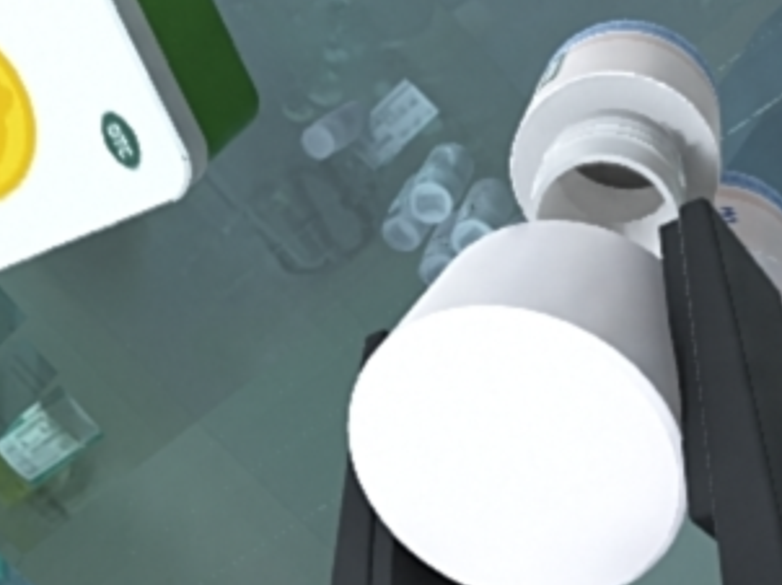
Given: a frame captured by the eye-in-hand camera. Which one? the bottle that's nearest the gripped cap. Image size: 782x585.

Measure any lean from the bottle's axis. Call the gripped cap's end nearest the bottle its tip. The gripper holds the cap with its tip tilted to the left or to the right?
The tip is tilted to the right.
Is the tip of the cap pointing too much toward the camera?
No
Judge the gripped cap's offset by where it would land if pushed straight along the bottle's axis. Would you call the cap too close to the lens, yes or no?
Yes
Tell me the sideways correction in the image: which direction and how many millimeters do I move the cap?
Right, 0.7 mm
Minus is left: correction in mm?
0.7 mm
